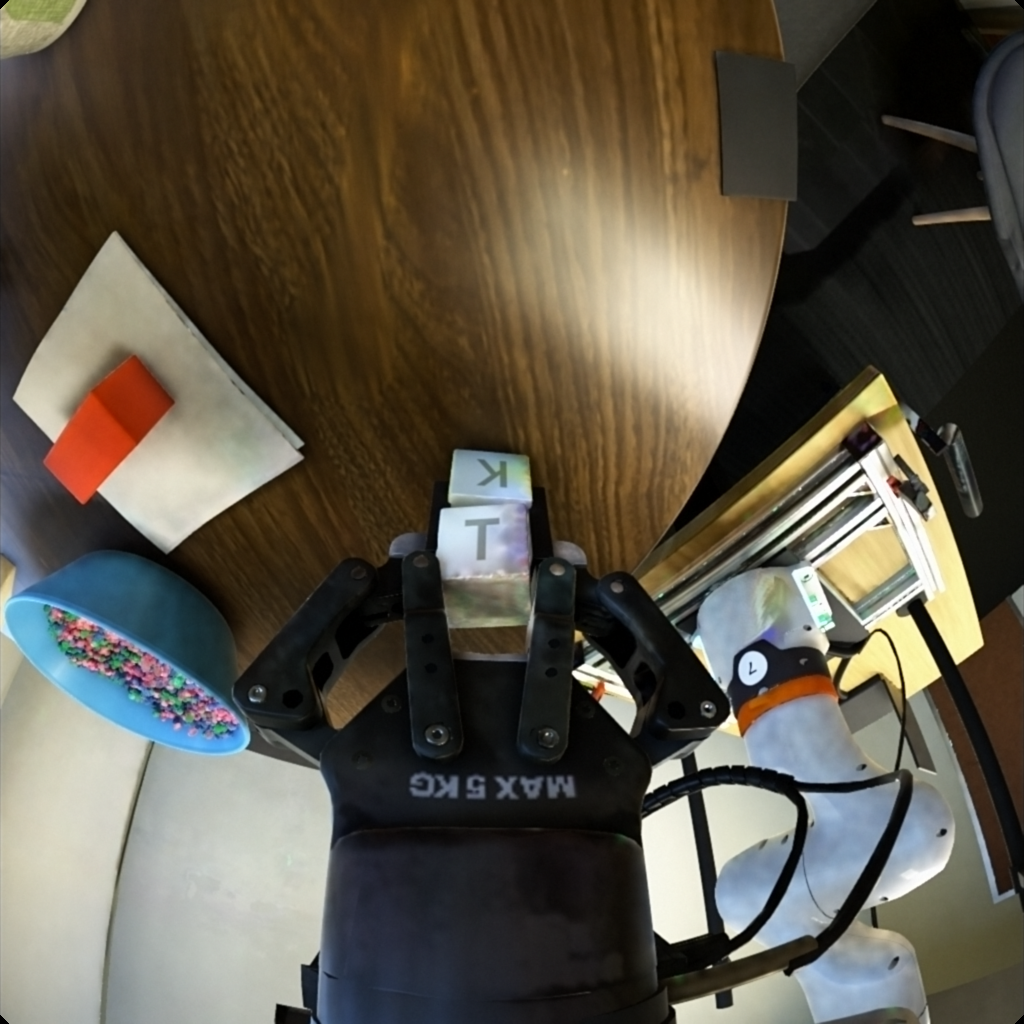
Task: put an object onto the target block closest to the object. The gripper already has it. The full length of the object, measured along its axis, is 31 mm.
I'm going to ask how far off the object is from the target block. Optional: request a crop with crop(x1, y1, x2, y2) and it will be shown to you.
crop(410, 450, 590, 630)
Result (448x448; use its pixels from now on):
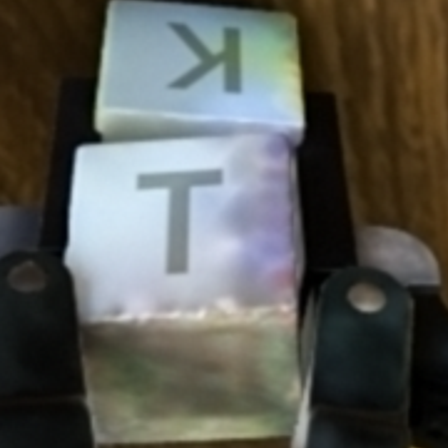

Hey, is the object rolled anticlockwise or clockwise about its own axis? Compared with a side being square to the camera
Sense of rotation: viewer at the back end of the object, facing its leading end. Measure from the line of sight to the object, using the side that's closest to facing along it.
Anticlockwise

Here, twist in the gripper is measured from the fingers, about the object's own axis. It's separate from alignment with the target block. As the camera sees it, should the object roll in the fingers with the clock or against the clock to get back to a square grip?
with the clock

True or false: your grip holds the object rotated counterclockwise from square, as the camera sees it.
True

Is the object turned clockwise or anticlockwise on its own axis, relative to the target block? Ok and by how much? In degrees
Anticlockwise, 10.4°

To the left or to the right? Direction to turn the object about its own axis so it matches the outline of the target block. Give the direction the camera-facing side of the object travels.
Right

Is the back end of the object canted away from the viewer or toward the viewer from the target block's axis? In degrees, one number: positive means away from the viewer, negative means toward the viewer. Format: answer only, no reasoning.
4.0

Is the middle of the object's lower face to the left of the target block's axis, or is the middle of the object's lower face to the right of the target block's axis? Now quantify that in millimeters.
0 mm

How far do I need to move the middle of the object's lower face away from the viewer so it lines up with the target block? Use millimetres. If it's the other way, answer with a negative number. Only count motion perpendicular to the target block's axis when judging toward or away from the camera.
0

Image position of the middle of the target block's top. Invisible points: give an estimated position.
(192,194)

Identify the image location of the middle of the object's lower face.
(192,207)

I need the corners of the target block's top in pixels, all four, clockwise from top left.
(94,109), (306,126), (279,268), (89,255)

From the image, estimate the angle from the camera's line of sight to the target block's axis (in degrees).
43.6°

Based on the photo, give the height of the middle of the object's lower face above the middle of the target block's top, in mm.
3 mm

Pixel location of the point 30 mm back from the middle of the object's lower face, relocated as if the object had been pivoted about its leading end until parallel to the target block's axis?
(187,369)

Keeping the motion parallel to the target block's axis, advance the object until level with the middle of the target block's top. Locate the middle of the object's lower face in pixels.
(192,193)
